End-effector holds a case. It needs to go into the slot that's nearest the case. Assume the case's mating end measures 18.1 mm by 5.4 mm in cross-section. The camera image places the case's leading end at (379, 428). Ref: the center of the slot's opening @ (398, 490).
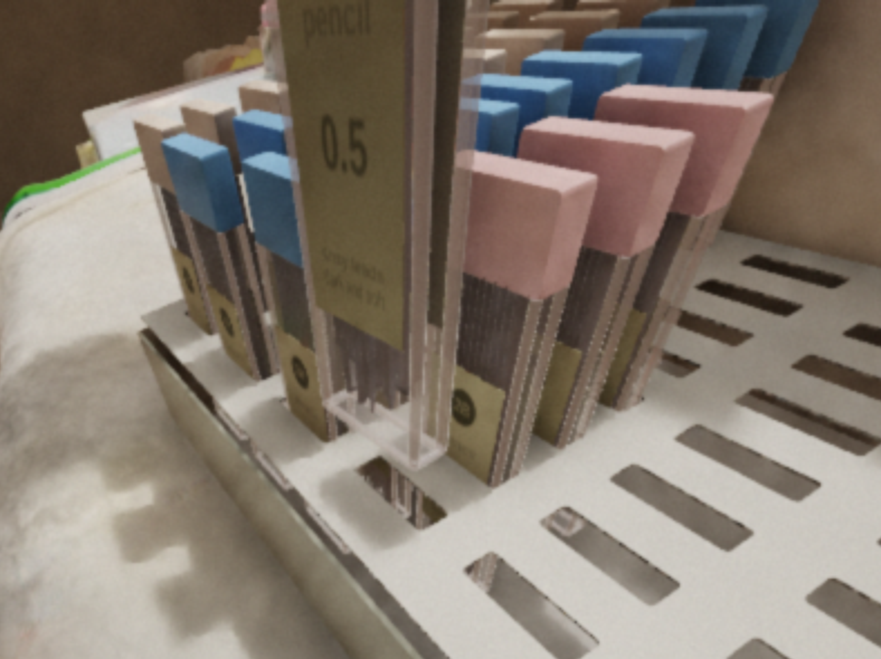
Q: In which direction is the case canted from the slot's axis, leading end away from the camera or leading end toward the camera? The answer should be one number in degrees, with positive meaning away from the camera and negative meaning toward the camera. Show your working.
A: If it were straight, the case would be seen about 51° from end-on
It's seen about 52° from end-on
Its back end leans 52 - 51 = 1° away from the camera, so its leading end points toward the camera
Answer: -1

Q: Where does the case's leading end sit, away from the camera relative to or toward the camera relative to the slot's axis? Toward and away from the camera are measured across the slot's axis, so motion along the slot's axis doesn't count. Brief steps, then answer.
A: Leading end at (379, 428), slot at (398, 490)
Gap along the axis ≈ 19.0 mm
Pushed straight in, it lands at (382, 527)
Its miss has a component of 36.7 px toward the camera
Scale that way ≈ 4.74 px/mm
Offset = 36.7 / 4.74 = 7.7 mm
Answer: toward

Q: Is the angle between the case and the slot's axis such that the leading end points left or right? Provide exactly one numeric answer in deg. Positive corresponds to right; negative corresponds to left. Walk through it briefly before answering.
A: Leading end at (379, 428)
30 mm back along its center line: (368, 126)
If it were straight, that would be at (372, 126)
The difference has a component of 4.4 px left
At about 13.01 px/mm, that's 4.4 / 13.01 = 0.3 mm
Its back end leans asin(0.3 / 30) = 1° that way, so its leading end points right
Answer: 1

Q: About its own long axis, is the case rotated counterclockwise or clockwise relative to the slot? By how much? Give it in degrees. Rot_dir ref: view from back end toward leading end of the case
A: counterclockwise, 3 degrees

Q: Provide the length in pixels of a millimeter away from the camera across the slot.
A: 4.5
